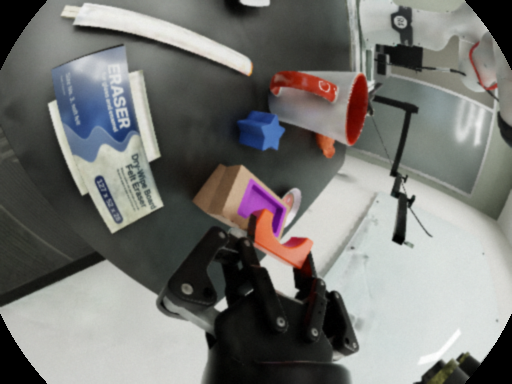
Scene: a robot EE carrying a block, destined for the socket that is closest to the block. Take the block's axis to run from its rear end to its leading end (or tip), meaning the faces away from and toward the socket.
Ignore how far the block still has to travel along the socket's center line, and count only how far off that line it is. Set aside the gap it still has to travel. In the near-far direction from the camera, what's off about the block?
It's too near the camera.

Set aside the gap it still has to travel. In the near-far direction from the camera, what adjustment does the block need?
Move it farther from the camera.

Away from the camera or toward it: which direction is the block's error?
Toward the camera.

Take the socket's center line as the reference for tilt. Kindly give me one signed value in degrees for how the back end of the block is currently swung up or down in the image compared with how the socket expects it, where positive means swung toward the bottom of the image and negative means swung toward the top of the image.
-4.7°

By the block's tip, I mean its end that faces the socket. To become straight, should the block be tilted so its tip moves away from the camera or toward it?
It should be tilted so its tip moves toward the camera.

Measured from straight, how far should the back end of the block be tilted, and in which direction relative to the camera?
27.1°, away from the camera

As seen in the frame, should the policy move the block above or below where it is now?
Above

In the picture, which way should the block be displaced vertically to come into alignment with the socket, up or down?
Up

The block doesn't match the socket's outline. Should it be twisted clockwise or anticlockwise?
anticlockwise
